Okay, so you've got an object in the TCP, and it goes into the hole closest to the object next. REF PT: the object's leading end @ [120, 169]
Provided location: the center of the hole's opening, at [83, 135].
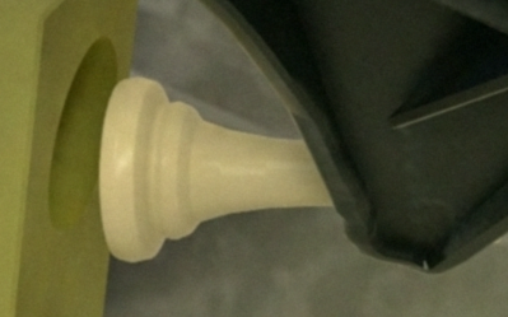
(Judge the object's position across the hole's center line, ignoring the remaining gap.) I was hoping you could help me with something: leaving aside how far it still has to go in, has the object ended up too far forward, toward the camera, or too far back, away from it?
forward

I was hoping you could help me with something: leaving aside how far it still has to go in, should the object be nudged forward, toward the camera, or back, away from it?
back

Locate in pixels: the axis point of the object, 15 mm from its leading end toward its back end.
[230, 171]

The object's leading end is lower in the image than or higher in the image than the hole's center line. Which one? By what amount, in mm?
3.3 mm lower

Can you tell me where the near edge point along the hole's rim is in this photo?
[57, 128]

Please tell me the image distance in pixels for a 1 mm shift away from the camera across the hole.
1.9

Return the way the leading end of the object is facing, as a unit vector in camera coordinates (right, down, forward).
[-0.99, -0.02, 0.11]

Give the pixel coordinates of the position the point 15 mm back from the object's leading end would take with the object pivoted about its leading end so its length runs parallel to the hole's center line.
[227, 193]

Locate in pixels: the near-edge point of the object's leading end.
[98, 164]

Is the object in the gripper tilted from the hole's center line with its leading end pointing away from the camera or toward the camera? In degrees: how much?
0.3° toward

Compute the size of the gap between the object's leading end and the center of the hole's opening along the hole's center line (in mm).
6.3

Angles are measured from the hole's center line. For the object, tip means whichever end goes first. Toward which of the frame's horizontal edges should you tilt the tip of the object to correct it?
Toward the top edge

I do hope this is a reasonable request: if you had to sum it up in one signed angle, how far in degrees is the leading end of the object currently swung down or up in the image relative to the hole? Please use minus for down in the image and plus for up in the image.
-11.1°

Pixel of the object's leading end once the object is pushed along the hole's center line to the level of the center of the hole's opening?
[75, 158]

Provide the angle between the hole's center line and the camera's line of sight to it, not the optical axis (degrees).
75.2

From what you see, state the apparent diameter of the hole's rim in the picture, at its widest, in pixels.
202

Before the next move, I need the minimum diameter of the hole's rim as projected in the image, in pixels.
52

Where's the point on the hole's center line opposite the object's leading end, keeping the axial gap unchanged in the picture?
[128, 145]
